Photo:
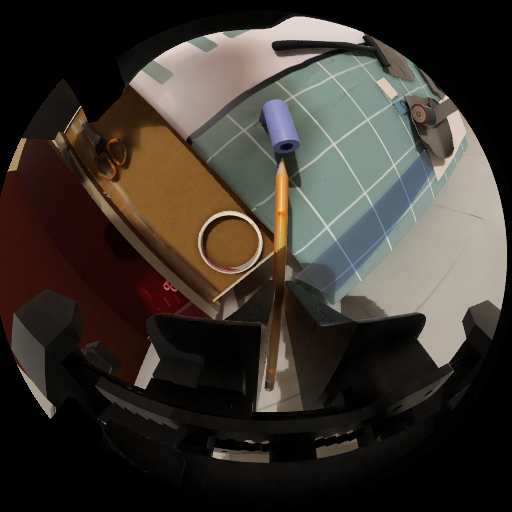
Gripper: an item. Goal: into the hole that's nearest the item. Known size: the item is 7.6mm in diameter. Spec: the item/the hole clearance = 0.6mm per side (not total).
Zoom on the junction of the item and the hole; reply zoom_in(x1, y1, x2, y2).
zoom_in(230, 110, 330, 210)
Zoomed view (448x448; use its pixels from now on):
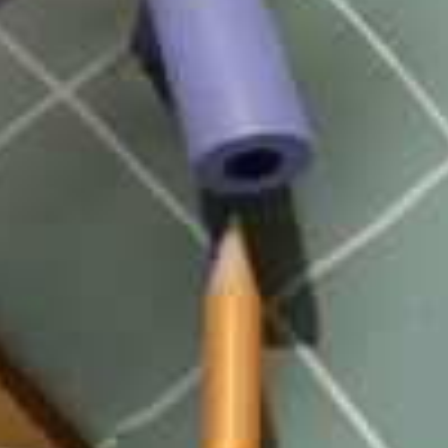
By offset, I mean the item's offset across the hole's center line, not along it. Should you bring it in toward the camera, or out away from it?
In toward the camera
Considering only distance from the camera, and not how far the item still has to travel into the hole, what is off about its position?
It is too far from the camera
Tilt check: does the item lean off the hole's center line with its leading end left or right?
Right
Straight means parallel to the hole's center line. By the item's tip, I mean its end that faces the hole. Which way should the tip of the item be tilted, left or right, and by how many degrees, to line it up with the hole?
Left, 12 degrees
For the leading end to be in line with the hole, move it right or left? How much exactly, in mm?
4.5 mm right
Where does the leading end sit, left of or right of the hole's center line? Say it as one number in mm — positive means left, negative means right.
4.5
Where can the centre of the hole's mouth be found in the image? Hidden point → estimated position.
(253, 165)
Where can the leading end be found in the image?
(233, 211)
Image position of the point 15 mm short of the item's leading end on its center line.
(232, 307)
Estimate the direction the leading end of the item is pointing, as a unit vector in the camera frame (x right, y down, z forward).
[0.04, -1.00, -0.09]
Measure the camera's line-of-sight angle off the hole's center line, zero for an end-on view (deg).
61
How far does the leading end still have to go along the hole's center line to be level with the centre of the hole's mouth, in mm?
5.3 mm
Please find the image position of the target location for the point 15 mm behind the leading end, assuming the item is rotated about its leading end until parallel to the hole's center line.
(255, 306)
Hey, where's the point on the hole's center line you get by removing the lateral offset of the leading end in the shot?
(262, 196)
